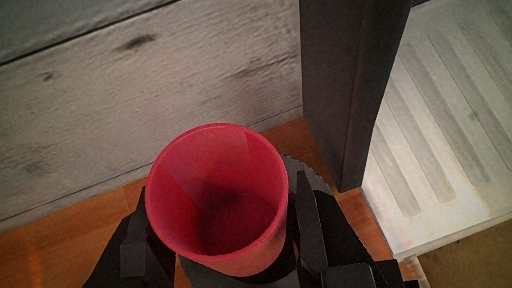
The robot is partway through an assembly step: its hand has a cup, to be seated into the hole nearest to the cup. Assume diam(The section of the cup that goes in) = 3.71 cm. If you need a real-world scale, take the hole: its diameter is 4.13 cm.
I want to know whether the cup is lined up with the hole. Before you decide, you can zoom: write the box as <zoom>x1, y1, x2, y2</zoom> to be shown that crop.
<zoom>130, 58, 360, 288</zoom>
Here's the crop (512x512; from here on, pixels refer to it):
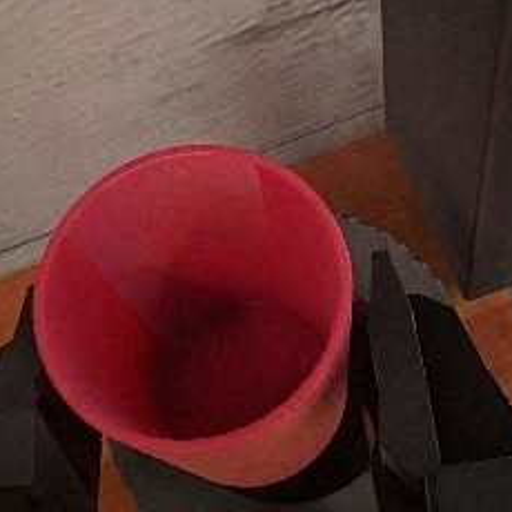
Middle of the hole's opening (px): (285, 383)
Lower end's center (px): (249, 387)
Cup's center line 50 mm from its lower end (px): (196, 300)
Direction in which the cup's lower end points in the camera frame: [0.11, 0.40, 0.91]
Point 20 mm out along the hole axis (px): (273, 360)
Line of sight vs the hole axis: 12°
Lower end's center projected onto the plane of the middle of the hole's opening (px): (253, 392)
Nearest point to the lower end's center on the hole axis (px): (283, 378)
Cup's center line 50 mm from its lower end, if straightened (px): (199, 319)
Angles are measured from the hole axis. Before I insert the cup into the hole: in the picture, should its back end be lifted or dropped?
Dropped
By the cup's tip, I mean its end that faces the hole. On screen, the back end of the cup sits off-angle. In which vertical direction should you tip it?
Down
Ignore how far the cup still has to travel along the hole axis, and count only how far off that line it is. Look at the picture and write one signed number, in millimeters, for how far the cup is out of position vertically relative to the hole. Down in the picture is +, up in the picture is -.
+1.5 mm
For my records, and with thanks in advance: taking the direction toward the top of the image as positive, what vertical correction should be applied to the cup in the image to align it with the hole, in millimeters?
+1.5 mm
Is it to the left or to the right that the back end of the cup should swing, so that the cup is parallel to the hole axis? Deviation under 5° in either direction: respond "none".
none
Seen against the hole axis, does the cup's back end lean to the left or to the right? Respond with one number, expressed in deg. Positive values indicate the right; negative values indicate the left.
-1
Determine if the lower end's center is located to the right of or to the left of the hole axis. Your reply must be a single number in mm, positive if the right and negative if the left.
-5.8
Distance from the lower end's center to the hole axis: 6.0 mm
